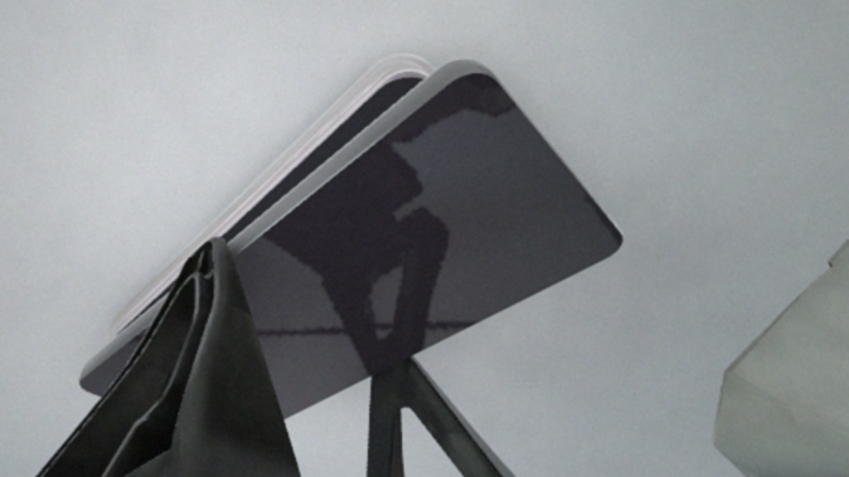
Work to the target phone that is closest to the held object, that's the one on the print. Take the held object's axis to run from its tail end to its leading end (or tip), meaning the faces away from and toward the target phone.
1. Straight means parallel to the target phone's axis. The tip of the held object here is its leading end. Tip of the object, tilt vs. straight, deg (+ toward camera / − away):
5°

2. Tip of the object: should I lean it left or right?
Left.

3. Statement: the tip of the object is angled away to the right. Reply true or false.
true

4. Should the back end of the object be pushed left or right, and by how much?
Right, 2°
